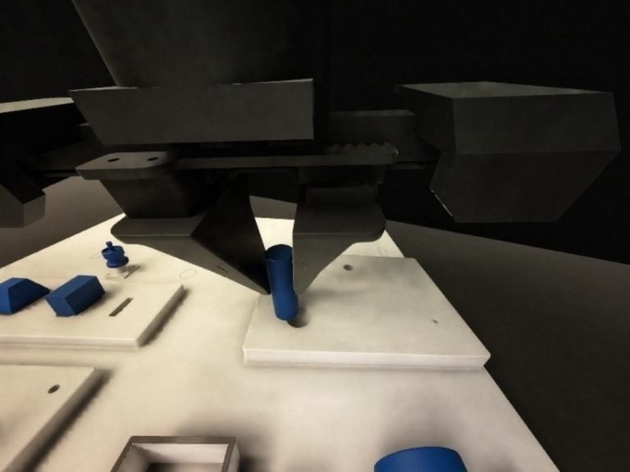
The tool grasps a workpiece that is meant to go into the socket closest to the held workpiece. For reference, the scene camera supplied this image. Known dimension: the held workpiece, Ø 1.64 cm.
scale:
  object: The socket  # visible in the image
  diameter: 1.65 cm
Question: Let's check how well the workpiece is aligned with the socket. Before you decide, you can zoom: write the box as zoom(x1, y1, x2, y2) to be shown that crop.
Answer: zoom(230, 230, 350, 350)
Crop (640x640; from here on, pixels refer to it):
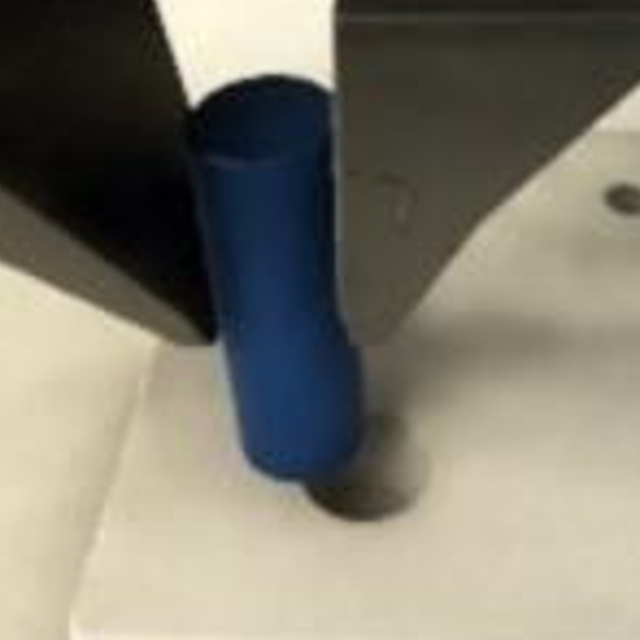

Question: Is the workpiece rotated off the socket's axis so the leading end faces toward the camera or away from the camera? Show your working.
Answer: If it were straight, the workpiece would be seen about 41° from end-on
It's seen about 39° from end-on
Its top leans 41 - 39 = 2° toward the camera, so its leading end points away from the camera
Answer: Away

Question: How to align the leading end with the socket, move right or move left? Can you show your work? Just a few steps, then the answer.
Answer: Leading end at (304, 428), socket at (365, 463)
Gap along the axis ≈ 3.2 mm
Pushed straight in, it lands at (304, 446)
Its miss has a component of 61.6 px left
Scale that way ≈ 7.8 px/mm
Offset = 61.6 / 7.8 = 7.9 mm
Answer: Right

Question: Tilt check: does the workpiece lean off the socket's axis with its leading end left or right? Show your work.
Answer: Leading end at (304, 428)
30 mm back along its center line: (281, 252)
If it were straight, that would be at (306, 243)
The difference has a component of 24.3 px left
At about 8.83 px/mm, that's 24.3 / 8.83 = 2.8 mm
Its top leans asin(2.8 / 30) = 5° that way, so its leading end points right
Answer: Right

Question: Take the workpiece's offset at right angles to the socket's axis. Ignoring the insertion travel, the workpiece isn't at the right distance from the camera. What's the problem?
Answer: It's too far from the camera.

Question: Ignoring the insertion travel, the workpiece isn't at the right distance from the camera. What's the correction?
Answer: Bring it closer to the camera.
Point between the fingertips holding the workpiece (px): (279, 320)
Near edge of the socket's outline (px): (365, 521)
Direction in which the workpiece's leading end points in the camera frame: [0.02, 0.85, 0.52]
